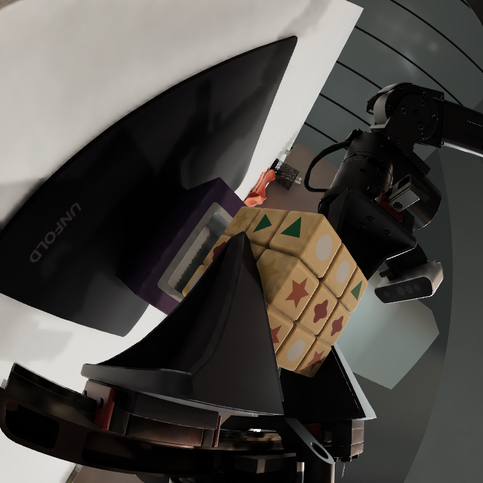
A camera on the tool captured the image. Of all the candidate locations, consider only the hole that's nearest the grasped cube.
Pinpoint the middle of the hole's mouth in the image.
(222, 270)

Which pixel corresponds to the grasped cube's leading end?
(245, 274)

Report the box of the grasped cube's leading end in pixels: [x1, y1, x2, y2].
[179, 204, 295, 331]

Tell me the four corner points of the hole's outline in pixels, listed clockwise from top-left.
(216, 210), (266, 259), (229, 325), (166, 283)

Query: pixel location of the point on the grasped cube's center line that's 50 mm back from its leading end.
(307, 305)

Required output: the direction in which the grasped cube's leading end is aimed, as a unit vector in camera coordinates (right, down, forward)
[-0.52, -0.17, 0.84]

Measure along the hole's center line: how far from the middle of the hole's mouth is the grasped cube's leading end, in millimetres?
32 mm

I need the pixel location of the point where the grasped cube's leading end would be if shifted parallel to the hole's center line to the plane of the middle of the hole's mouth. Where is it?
(216, 268)

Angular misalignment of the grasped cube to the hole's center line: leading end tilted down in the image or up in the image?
Up

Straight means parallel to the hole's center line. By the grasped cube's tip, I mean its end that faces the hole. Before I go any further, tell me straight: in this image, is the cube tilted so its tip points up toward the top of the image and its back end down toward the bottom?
Yes

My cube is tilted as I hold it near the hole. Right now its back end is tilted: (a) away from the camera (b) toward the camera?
b

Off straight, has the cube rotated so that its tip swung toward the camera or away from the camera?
Away from the camera

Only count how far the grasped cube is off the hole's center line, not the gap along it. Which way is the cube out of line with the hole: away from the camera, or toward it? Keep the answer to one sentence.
It is out of line toward the camera.

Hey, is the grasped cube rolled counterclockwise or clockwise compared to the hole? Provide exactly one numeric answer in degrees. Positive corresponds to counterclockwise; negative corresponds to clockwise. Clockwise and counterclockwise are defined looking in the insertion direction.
3

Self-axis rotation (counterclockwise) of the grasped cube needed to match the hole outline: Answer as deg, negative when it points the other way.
-3
